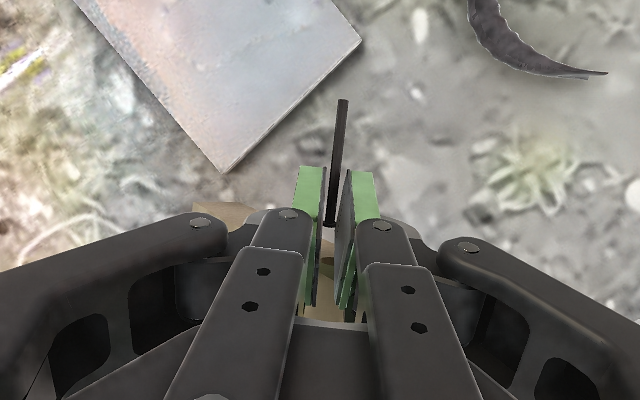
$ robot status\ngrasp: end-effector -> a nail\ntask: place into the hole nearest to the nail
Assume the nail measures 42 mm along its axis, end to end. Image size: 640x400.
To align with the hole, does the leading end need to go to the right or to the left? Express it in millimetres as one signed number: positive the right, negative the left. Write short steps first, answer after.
Leading end at (329, 225), hole at (334, 261)
Gap along the axis ≈ 12.3 mm
Pushed straight in, it lands at (325, 260)
Its miss has a component of 9.2 px to the left
Scale that way ≈ 2.91 px/mm
Offset = 9.2 / 2.91 = 3.2 mm
Answer: 3.2
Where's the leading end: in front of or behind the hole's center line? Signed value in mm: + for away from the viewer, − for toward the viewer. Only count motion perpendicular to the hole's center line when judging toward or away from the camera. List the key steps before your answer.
Leading end at (329, 225), hole at (334, 261)
Gap along the axis ≈ 12.3 mm
Pushed straight in, it lands at (325, 260)
Its miss has a component of 0.2 px toward the viewer
Scale that way ≈ 0.8 px/mm
Offset = 0.2 / 0.8 = 0.2 mm
Answer: -0.2
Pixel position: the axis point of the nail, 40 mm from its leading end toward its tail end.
(342, 105)
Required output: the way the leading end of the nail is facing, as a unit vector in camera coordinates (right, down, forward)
[-0.10, 0.97, 0.21]
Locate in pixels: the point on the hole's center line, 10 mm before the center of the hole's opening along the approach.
(337, 233)
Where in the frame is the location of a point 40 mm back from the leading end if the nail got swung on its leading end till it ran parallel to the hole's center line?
(342, 106)
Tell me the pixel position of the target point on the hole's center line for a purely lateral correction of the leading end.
(338, 226)
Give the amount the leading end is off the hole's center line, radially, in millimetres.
3.2 mm
